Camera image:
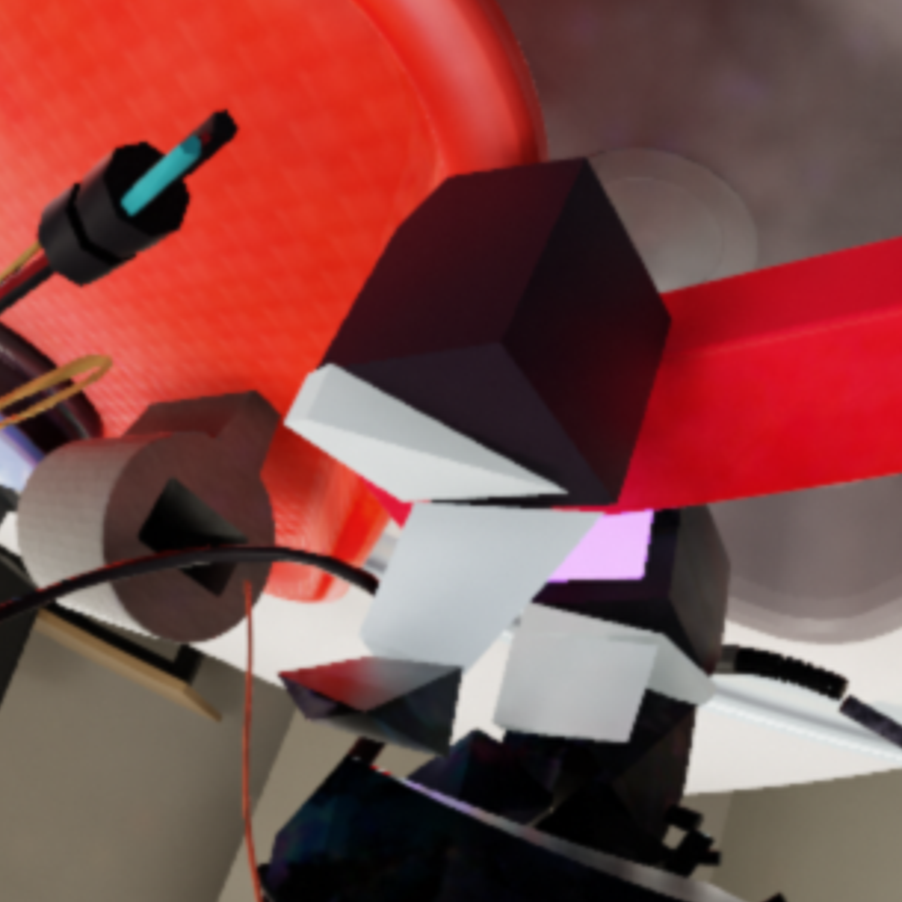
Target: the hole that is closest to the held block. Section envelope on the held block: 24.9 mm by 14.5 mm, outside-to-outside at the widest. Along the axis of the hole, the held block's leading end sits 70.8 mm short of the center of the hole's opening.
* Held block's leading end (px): [381, 455]
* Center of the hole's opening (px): [195, 538]
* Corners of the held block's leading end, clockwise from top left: [357, 367], [434, 475], [405, 539], [318, 430]
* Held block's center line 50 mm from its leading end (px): [687, 400]
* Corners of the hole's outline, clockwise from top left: [171, 475], [249, 538], [219, 598], [135, 538]
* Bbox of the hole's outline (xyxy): [135, 475, 249, 598]
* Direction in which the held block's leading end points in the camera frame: [-0.84, 0.18, 0.52]
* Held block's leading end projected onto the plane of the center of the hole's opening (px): [154, 462]
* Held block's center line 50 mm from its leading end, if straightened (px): [683, 439]

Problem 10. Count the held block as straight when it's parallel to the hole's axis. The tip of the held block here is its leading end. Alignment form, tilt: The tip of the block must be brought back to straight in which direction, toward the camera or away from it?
The tip must be brought back 3.3° away from the camera.

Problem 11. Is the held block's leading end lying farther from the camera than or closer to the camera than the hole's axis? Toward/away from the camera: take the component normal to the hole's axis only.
Closer

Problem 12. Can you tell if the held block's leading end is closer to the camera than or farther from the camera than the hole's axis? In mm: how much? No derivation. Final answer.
Closer, 11.9 mm

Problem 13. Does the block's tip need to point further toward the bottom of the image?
No

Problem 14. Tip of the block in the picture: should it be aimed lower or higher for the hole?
higher

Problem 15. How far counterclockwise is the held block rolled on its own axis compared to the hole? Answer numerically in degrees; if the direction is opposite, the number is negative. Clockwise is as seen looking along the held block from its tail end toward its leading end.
-8.5

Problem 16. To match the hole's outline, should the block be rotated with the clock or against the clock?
against
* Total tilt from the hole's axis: 6.9°
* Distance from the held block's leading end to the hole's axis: 20.8 mm
